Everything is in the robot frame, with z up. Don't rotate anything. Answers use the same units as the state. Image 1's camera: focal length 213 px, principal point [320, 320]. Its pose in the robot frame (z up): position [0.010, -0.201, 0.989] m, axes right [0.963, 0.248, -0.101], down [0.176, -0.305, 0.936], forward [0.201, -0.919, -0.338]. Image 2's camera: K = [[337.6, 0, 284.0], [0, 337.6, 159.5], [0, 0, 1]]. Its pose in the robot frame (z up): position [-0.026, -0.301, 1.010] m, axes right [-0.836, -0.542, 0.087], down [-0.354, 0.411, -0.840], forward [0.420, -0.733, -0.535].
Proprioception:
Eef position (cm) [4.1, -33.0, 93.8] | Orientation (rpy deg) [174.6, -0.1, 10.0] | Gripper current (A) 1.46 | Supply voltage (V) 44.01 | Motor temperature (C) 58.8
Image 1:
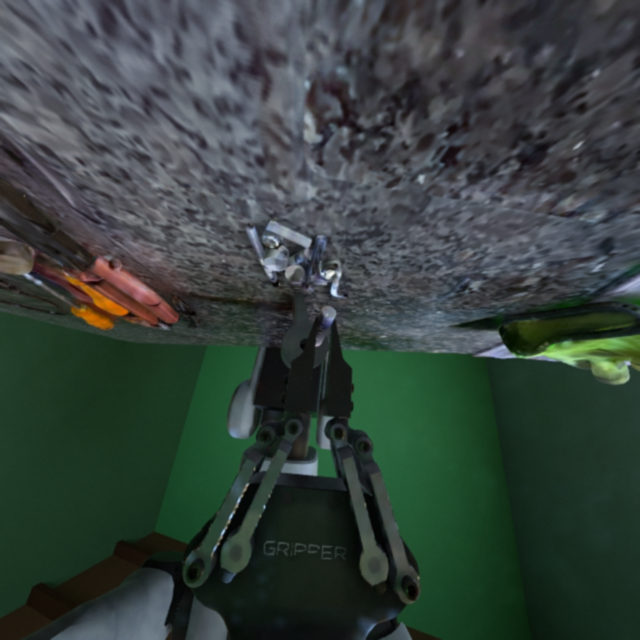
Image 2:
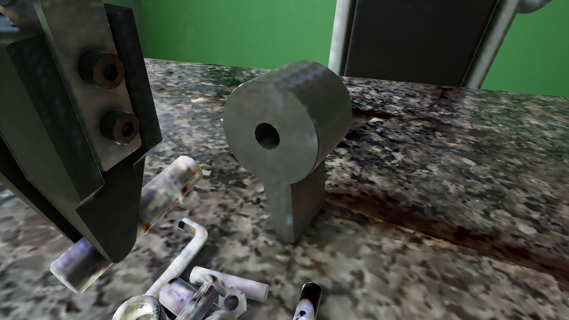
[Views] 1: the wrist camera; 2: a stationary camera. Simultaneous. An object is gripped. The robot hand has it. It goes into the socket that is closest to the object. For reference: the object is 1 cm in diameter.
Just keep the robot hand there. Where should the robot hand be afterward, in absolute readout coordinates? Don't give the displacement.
[4.1, -33.0, 93.8]
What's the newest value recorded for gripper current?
1.46 A
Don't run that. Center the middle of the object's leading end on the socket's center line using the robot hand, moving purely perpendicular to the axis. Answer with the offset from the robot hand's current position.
[-0.3, 0.0, -0.6]
